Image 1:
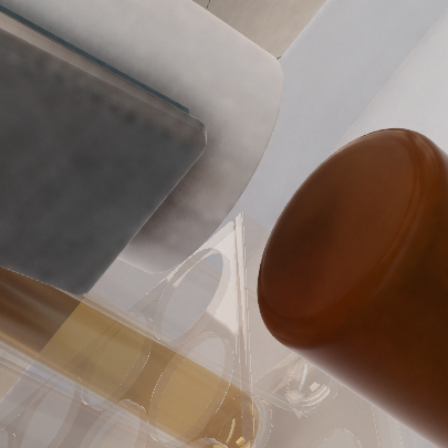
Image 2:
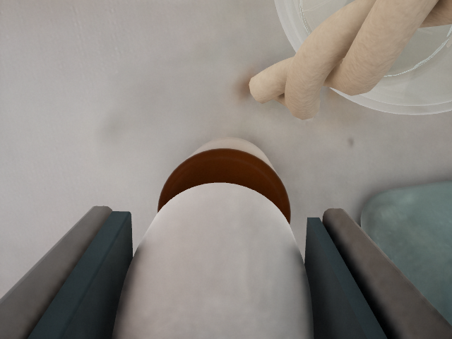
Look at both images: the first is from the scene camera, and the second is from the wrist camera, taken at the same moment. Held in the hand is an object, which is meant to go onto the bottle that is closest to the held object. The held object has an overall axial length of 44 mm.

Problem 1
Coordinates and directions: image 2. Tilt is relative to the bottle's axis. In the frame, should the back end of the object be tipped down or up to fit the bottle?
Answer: up
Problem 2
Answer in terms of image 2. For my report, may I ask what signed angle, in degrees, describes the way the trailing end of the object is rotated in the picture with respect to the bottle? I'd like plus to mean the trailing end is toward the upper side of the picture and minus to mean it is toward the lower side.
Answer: -6°
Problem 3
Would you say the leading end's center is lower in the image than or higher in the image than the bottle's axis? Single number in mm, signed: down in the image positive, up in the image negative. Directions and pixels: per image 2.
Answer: 3.5
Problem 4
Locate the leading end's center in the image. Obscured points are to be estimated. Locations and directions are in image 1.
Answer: (208, 160)
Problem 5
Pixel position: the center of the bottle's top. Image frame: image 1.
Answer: (333, 223)
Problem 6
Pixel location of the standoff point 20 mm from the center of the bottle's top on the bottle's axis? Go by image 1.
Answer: (216, 135)
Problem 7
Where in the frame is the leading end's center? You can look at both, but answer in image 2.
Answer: (220, 255)
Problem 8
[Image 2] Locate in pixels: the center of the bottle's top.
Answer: (224, 217)
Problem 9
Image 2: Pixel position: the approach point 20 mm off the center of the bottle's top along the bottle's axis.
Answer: (222, 240)
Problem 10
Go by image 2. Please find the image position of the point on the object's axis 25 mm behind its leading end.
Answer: (214, 324)
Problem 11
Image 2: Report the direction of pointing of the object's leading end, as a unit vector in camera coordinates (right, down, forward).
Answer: [0.02, -0.22, 0.97]
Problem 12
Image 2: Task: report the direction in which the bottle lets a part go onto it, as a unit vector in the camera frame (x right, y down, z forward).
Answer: [0.01, -0.12, 0.99]
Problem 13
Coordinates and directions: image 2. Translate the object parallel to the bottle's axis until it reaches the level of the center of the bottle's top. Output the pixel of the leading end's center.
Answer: (222, 232)
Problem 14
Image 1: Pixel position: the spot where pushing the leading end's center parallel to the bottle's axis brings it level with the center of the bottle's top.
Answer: (313, 237)
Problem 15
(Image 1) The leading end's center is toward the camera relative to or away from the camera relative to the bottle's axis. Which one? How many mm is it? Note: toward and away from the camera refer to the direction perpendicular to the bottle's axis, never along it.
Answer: away, 2.0 mm
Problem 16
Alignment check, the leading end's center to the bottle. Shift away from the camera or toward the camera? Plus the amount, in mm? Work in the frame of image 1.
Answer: toward, 2.0 mm
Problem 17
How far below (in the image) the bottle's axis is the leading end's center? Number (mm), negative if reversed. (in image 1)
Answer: 3.0
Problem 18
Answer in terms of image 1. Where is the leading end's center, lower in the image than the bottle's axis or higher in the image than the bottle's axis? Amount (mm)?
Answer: lower, 3.0 mm
